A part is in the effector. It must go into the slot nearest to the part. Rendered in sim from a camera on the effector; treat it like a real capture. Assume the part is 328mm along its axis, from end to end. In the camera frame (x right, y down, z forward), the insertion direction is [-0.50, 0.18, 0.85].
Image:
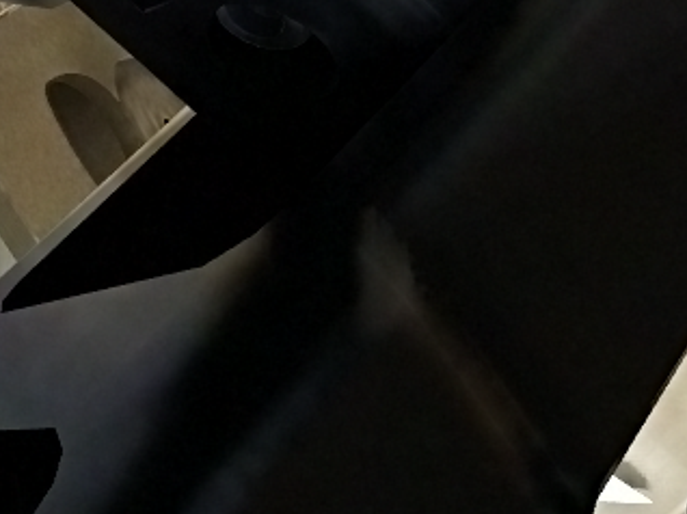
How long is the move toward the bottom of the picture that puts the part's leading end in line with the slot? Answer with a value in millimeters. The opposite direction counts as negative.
0.8
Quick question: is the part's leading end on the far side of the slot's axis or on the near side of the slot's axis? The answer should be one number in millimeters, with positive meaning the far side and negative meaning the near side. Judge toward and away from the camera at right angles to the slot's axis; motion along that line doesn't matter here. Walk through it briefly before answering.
Leading end at (158, 119), slot at (105, 138)
Gap along the axis ≈ 25.6 mm
Pushed straight in, it lands at (97, 136)
Its miss has a component of 6.8 px to the near side
Scale that way ≈ 4.52 px/mm
Offset = 6.8 / 4.52 = 1.5 mm
Answer: -1.5
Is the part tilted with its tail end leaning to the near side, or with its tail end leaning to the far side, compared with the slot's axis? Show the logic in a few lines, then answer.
If it were straight, the part would be seen about 29° from end-on
It's seen about 16° from end-on
Its tail end leans 29 - 16 = 13° to the near side, so its leading end points to the far side
Answer: Near side
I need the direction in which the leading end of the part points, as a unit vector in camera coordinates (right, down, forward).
[-0.31, 0.08, 0.95]
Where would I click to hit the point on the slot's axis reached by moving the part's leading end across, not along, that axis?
(166, 122)
